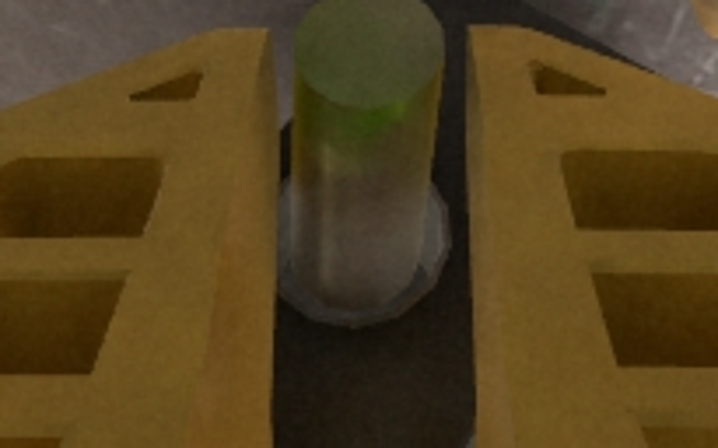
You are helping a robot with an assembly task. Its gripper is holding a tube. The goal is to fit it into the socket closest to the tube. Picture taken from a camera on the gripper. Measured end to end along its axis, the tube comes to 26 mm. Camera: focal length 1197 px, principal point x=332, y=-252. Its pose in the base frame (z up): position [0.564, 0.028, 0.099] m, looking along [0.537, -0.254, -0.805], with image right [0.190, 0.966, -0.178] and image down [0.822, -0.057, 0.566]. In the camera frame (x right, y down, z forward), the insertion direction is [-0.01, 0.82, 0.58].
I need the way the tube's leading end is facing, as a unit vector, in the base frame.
[0.98, -0.21, 0.00]
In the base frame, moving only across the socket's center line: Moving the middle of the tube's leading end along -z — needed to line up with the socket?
yes
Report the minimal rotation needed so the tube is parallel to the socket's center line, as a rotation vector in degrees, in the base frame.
[0, 0, 0]
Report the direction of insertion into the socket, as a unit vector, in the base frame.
[0.98, -0.20, 0.00]
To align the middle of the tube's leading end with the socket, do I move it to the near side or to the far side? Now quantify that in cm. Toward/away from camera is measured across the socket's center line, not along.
far side, 0.3 cm
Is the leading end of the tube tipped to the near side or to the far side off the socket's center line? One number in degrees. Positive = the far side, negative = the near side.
0.0
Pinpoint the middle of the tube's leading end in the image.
x=355, y=247
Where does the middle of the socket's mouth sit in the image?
x=355, y=231
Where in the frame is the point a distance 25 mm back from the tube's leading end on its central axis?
x=365, y=57
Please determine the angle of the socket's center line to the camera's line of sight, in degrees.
32.8°
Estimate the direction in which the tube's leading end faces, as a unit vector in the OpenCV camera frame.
[-0.02, 0.82, 0.58]
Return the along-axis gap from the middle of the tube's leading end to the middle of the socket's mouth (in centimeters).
0.3 cm
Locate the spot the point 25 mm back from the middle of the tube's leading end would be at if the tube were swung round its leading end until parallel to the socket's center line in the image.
x=362, y=57
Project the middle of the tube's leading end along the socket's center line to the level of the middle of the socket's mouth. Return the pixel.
x=355, y=265
